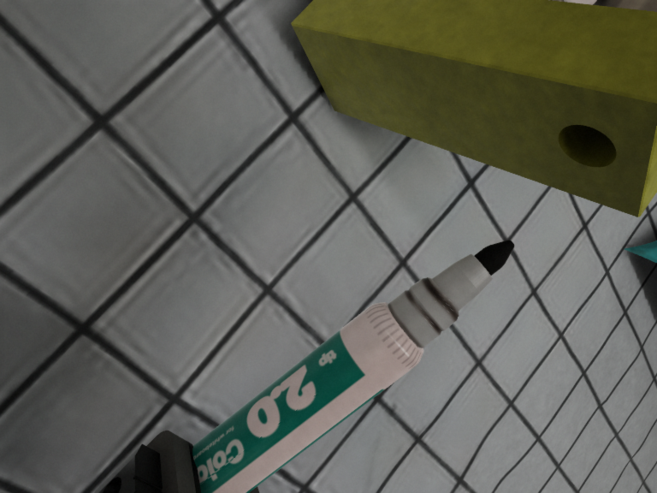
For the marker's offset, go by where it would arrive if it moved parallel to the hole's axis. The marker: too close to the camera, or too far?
Too far
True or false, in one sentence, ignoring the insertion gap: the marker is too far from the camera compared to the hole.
True, it is too far from the camera.
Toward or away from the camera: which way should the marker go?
Toward the camera
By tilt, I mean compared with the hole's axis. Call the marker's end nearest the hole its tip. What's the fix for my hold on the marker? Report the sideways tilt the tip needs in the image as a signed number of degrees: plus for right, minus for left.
-16°
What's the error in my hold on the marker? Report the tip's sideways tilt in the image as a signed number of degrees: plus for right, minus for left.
16°
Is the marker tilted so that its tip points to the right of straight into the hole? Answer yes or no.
yes
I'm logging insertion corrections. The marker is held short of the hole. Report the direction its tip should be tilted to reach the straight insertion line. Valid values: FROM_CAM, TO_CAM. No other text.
FROM_CAM
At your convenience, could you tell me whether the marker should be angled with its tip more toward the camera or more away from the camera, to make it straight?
Away
